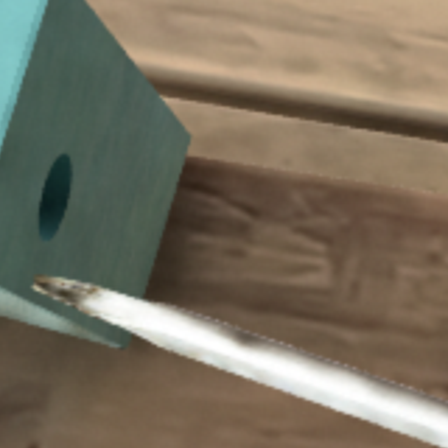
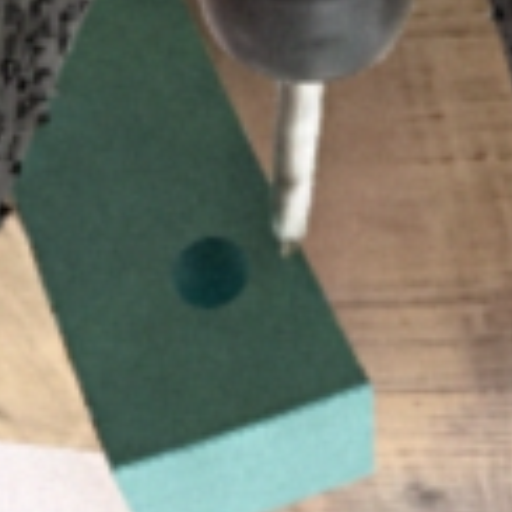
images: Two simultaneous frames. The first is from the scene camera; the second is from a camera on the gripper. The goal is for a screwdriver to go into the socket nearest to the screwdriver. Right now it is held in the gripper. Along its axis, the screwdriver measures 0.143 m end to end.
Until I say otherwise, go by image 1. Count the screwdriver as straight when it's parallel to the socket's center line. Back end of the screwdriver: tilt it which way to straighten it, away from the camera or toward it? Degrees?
Away from the camera, 4°

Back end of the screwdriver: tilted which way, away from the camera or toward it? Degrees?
Toward the camera, 4°

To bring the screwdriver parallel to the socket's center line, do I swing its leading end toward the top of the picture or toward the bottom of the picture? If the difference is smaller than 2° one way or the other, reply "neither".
down

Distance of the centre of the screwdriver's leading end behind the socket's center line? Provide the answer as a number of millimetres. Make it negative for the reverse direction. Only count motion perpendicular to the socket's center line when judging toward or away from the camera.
-2.2

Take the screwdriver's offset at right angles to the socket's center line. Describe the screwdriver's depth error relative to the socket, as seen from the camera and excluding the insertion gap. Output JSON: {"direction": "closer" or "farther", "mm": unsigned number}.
{"direction": "closer", "mm": 2.2}
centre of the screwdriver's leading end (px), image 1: x=33, y=280
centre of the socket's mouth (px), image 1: x=55, y=197
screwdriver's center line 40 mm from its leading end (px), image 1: x=400, y=410
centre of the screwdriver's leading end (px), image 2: x=286, y=253
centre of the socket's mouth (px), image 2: x=210, y=272
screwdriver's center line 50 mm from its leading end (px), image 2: x=307, y=32
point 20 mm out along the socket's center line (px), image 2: x=193, y=195
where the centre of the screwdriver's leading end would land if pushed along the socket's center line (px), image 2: x=286, y=256
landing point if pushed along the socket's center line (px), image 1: x=26, y=278

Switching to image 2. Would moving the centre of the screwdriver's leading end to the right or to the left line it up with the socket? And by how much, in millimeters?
left, 9.0 mm
